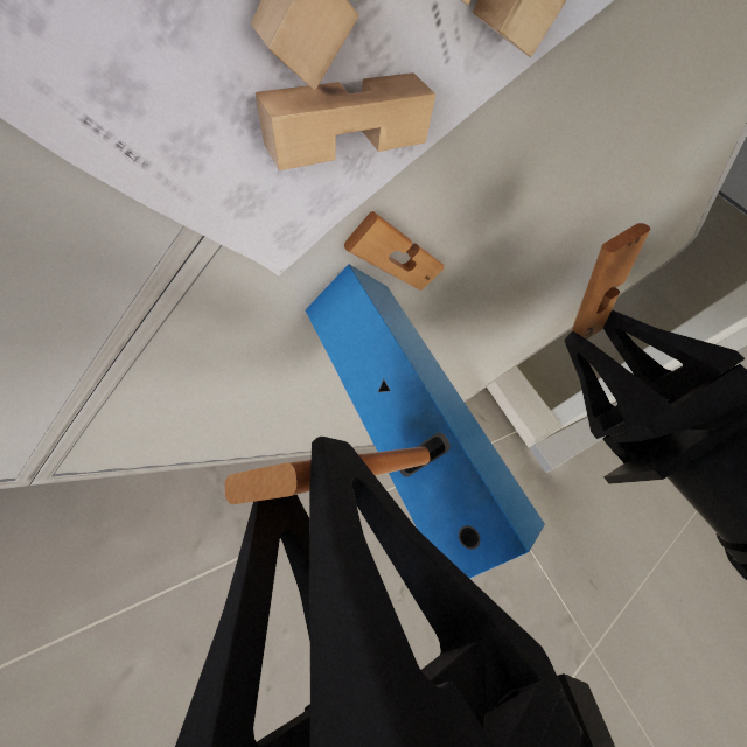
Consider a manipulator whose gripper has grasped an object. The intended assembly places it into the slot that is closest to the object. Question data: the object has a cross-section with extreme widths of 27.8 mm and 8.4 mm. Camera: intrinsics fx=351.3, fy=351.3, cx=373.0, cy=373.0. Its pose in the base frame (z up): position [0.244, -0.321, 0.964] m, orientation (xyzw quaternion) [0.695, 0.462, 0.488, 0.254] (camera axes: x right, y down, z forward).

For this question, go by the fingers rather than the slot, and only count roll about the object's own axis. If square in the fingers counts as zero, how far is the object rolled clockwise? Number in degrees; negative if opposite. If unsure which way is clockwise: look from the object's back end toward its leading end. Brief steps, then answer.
Across its leading end, its midline runs from (402, 450) to (405, 467)
Square in the fingers, that would run from (399, 451) to (407, 466)
So it's rolled about 19° clockwise
So: 19
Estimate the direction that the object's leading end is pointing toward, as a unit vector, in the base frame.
[0.88, 0.47, -0.01]
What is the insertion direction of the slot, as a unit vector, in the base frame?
[0.85, 0.53, 0.00]
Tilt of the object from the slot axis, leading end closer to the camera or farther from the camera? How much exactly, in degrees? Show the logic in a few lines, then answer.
If it were straight, the object would be seen about 29° from end-on
It's seen about 26° from end-on
Its back end leans 29 - 26 = 3° closer to the camera, so its leading end points farther from the camera
So: 3° farther
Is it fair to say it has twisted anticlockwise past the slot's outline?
No
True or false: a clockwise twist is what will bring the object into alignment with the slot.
False
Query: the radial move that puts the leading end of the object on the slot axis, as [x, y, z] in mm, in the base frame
[0.1, -0.2, 0.1]
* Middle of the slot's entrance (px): (422, 455)
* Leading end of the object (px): (403, 458)
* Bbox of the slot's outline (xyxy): [401, 436, 444, 472]
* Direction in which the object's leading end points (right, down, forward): [0.50, 0.13, 0.85]
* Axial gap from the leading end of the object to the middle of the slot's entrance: 21.7 mm
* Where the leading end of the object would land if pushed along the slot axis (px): (422, 454)
